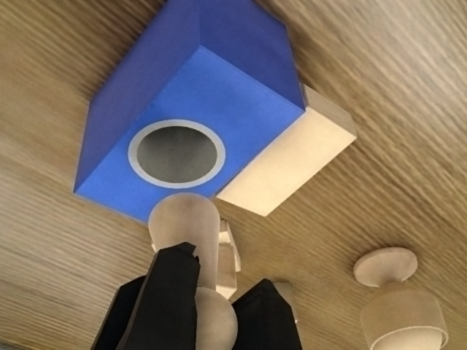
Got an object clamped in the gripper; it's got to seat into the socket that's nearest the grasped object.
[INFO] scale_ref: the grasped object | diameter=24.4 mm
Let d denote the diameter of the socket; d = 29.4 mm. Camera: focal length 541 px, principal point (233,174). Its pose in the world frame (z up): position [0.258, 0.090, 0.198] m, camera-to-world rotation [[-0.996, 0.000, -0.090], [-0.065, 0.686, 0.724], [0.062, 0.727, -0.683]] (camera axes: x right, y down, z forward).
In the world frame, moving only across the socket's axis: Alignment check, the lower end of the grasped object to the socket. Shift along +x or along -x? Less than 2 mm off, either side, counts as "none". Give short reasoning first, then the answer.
Move right ≈ -2.7 mm, along [-1.00, 0.01, 0.00]
Move to the far side ≈ -5.8 mm, along [0.01, 1.00, 0.00]
x: -2.7 × -1.0 + -5.8 × 0.01 = 2.6 mm
Answer: +x
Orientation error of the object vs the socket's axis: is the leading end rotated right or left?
left
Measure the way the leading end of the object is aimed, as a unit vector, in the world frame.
[0.07, 0.32, -0.95]
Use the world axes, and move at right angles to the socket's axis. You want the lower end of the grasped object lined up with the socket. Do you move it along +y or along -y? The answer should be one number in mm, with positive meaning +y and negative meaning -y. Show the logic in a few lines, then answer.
Move right ≈ -2.7 mm, along [-1.00, 0.01, 0.00]
Move to the far side ≈ -5.8 mm, along [0.01, 1.00, 0.00]
y: -2.7 × 0.01 + -5.8 × 1.0 = -5.8 mm
Answer: -5.8
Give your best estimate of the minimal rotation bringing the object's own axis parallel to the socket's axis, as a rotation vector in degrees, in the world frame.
[-18, 4, 0]
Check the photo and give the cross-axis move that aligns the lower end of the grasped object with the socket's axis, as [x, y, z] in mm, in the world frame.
[2.6, -5.9, 0.0]
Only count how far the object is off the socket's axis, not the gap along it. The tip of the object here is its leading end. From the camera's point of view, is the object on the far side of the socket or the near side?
The far side
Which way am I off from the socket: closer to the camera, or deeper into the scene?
Deeper into the scene.
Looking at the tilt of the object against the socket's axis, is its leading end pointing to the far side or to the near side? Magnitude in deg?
18 degrees to the far side
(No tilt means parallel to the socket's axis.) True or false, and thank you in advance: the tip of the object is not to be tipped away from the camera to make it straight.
True
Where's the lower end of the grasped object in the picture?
(184,222)
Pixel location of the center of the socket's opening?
(177,156)
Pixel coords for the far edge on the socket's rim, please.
(177,183)
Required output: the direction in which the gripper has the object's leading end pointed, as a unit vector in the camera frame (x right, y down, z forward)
[-0.15, -0.47, 0.87]
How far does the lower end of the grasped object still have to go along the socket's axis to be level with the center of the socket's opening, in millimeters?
26.3 mm
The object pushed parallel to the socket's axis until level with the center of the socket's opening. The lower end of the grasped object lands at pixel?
(184,167)
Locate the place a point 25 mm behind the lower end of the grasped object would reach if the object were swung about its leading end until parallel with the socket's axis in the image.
(184,285)
